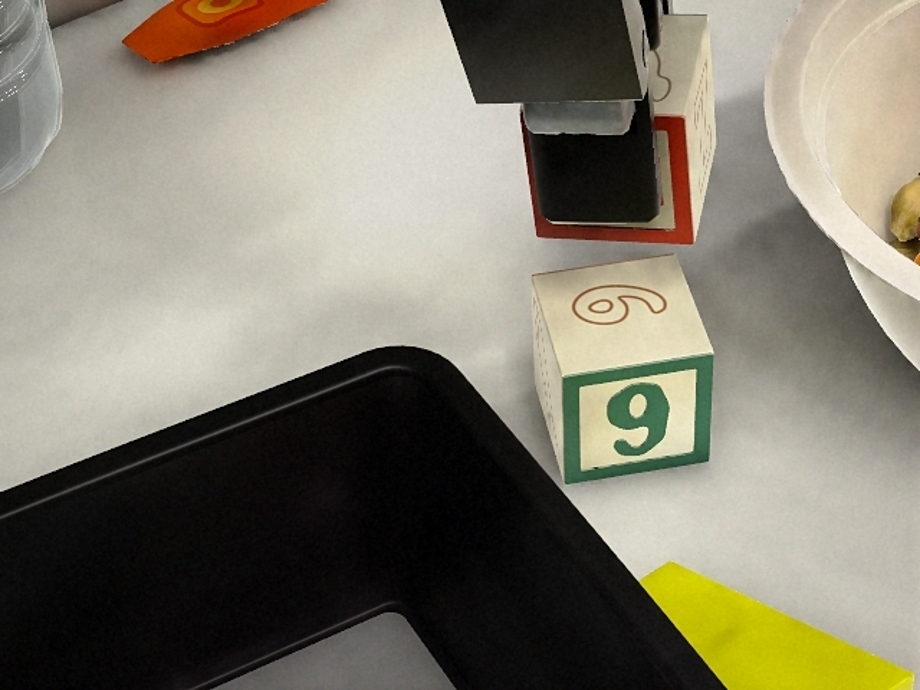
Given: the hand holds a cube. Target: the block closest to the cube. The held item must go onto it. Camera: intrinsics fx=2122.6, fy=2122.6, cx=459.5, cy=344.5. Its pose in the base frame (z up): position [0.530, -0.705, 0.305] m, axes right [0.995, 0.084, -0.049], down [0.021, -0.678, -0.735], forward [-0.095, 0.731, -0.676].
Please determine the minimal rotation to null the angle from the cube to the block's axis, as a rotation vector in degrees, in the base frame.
[-1, 5, 0]
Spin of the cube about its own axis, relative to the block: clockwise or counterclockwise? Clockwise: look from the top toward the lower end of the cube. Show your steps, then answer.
Across its lower end, its midline runs from [551, 186] to [706, 192]
Matched to the block, that would run from [551, 205] to [704, 172]
So it's rolled about 22° clockwise
So: clockwise
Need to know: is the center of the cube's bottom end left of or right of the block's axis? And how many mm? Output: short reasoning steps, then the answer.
Lower end at [628, 189], block at [620, 312]
Gap along the axis ≈ 24.7 mm
Pushed straight on, it lands at [627, 288]
Its miss has a component of 7.0 px right
Scale that way ≈ 5.15 px/mm
Offset = 7.0 / 5.15 = 1.4 mm
So: right, 1.4 mm
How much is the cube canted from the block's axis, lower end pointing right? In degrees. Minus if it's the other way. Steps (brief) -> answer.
Lower end at [628, 189]
10 mm back along its center line: [623, 147]
If it were straight, that would be at [628, 146]
The difference has a component of 4.4 px left
At about 5.42 px/mm, that's 4.4 / 5.42 = 0.8 mm
Its top leans asin(0.8 / 10) = 5° that way, so its lower end points right
So: +5
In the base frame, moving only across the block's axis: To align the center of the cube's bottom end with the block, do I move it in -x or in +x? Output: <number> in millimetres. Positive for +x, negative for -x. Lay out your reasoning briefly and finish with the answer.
Move right ≈ -1.4 mm, along [1.00, 0.02, 0.00]
Move away from the camera ≈ -7.2 mm, along [-0.02, 1.00, 0.00]
x: -1.4 × 1.0 + -7.2 × -0.02 = -1.3 mm
So: -1.3
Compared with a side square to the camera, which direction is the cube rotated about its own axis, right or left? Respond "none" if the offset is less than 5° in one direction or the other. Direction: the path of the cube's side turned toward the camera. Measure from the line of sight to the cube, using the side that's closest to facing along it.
left
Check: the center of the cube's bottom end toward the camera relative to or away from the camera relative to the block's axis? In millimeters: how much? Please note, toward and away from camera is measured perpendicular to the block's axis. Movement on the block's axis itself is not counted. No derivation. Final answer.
away, 7.2 mm
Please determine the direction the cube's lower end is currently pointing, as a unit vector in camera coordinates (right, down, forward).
[0.13, 0.72, 0.68]
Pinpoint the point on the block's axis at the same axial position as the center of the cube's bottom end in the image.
[620, 213]
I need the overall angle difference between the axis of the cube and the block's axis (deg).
5°
